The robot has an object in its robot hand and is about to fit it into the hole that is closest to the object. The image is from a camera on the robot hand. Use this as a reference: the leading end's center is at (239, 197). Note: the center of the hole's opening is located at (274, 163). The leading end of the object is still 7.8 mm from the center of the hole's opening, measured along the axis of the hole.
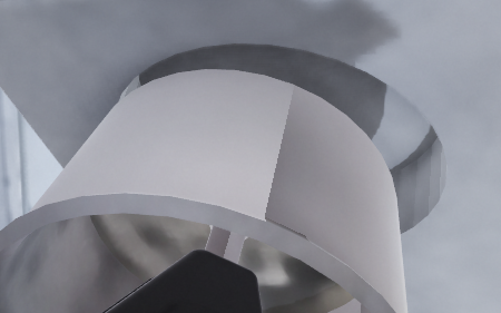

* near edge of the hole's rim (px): (302, 49)
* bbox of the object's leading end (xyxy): [92, 69, 397, 299]
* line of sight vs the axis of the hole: 54 deg
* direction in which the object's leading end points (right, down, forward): [0.22, -0.61, 0.76]
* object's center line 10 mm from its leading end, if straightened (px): (228, 244)
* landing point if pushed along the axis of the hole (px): (247, 162)
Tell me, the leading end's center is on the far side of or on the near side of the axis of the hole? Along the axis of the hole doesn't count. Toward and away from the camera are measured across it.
far side
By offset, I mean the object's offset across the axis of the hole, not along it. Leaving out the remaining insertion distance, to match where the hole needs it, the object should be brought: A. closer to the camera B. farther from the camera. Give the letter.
A
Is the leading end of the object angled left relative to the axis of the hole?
no
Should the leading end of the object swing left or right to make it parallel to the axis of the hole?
left
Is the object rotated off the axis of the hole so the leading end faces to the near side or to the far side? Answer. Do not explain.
far side
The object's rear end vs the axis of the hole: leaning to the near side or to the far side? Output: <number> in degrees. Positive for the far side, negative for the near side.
-12
